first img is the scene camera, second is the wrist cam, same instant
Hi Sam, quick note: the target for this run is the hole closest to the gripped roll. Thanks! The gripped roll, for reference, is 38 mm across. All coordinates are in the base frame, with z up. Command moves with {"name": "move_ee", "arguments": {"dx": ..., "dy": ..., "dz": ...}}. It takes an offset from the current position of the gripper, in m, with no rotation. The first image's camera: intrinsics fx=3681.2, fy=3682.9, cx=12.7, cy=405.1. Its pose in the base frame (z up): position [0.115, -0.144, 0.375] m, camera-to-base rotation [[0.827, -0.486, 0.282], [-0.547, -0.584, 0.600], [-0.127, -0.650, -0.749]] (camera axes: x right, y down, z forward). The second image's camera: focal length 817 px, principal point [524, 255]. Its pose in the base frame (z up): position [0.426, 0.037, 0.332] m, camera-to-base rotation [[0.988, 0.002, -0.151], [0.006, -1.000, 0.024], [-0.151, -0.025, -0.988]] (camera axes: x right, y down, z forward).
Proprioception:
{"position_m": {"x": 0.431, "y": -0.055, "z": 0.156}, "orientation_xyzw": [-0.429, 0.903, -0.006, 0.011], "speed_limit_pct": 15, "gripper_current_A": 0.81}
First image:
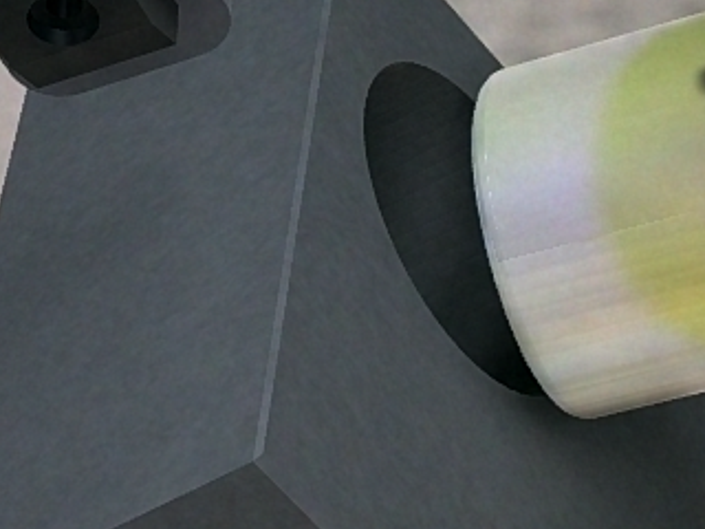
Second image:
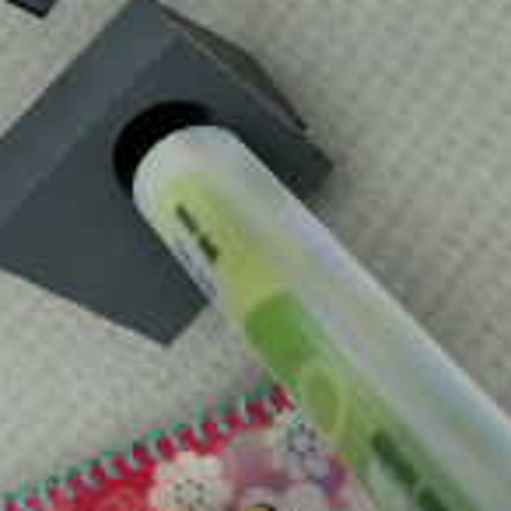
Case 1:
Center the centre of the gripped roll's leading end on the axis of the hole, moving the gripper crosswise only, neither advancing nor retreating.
{"name": "move_ee", "arguments": {"dx": -0.001, "dy": 0.003, "dz": 0.004}}
